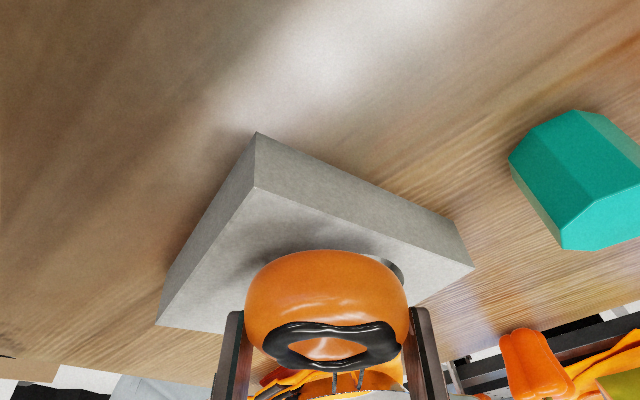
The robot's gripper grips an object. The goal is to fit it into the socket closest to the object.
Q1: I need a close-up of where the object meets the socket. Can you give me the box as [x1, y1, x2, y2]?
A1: [160, 70, 490, 400]
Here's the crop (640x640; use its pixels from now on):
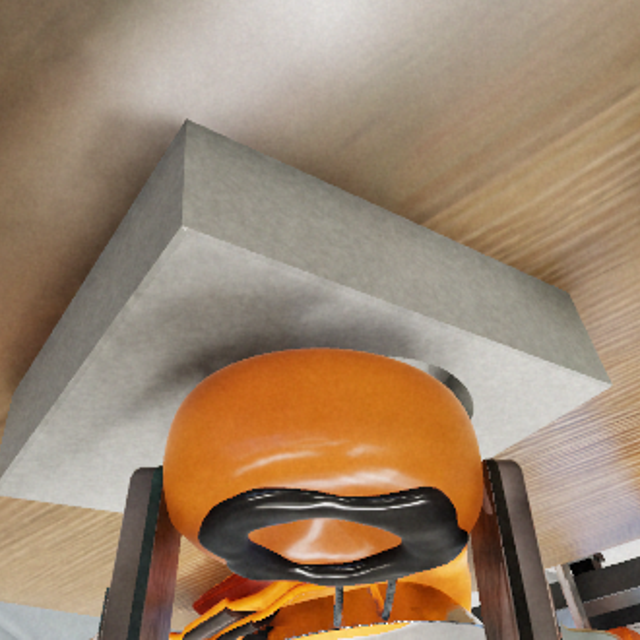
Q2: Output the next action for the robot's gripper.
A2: Tilt the object's back end 6° right, pivoting on its leading end. Shift the object 5.4 mm right and 24.8 mm to the far side. Then slide it straight in.
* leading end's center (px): [322, 415]
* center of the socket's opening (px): [348, 427]
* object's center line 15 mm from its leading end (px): [323, 488]
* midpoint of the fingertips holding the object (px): [323, 467]
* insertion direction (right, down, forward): [-0.10, -0.73, 0.67]
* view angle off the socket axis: 63°
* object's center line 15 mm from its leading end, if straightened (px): [331, 486]
